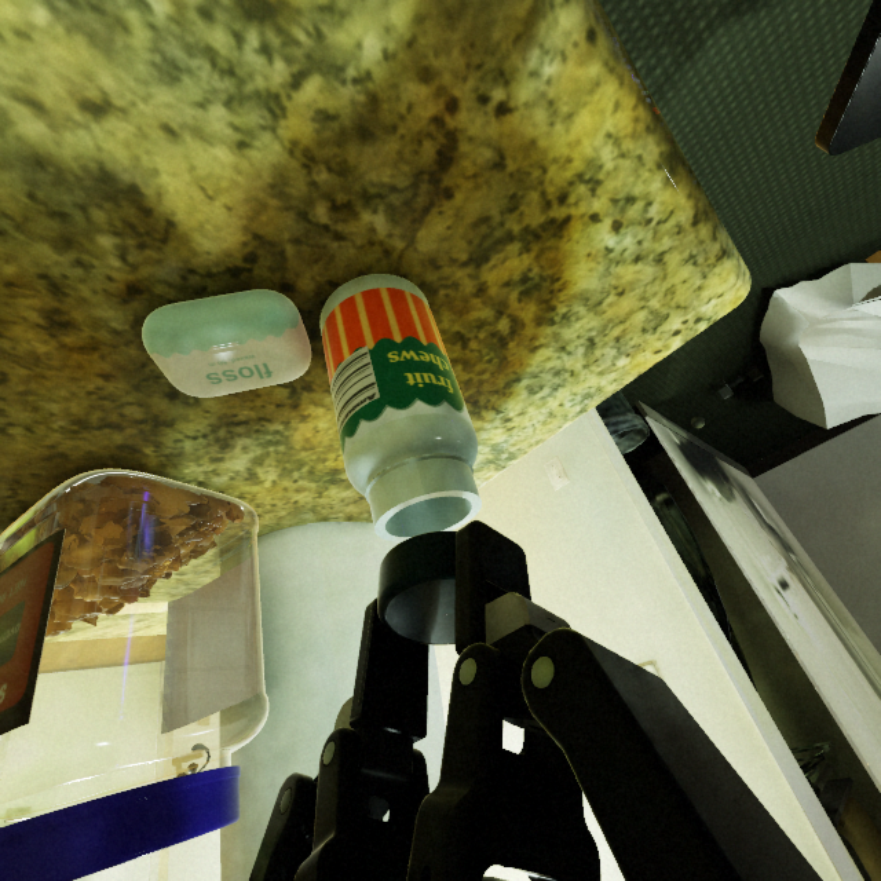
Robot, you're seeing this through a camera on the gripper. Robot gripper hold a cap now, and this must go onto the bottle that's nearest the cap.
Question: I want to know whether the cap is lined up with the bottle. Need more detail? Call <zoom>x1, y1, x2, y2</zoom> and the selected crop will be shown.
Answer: <zoom>330, 410, 590, 670</zoom>
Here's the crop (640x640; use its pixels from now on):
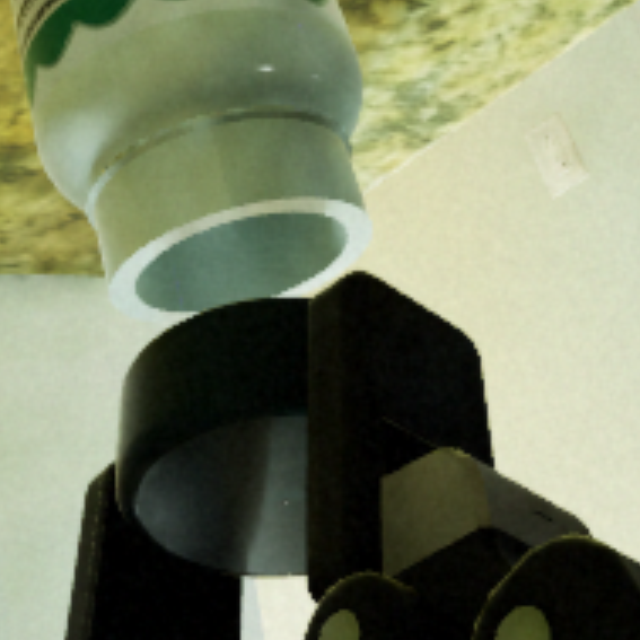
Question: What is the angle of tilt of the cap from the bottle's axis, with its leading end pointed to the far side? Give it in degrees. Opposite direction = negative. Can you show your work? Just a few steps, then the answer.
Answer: If it were straight, the cap would be seen about 74° from end-on
It's seen about 56° from end-on
Its back end leans 74 - 56 = 18° to the near side, so its leading end points to the far side
So: 18
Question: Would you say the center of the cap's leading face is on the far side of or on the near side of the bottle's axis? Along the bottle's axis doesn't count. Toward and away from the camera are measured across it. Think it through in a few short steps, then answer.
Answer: Leading end at (279, 396), bottle at (243, 266)
Gap along the axis ≈ 20.5 mm
Pushed straight on, it lands at (240, 253)
Its miss has a component of 13.6 px to the near side
Scale that way ≈ 2.86 px/mm
Offset = 13.6 / 2.86 = 4.8 mm
So: near side
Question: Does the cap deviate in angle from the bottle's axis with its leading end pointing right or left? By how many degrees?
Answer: right, 10 degrees
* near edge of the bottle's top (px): (227, 209)
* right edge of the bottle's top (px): (374, 229)
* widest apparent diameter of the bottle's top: 271 px
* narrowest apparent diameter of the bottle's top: 106 px
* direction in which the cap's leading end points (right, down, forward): [-0.04, -0.64, 0.77]
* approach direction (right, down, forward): [-0.26, -0.81, 0.53]
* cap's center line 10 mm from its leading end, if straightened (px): (301, 474)
